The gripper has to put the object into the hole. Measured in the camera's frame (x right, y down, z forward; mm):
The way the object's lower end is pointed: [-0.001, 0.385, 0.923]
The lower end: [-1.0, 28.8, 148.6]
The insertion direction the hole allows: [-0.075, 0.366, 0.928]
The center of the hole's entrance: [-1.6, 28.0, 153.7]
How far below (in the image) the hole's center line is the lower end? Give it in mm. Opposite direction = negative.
2.6
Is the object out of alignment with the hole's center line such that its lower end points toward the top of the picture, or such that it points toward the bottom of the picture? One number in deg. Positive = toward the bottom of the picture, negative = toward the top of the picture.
1
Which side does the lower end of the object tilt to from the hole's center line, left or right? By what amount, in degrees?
Right, 4°
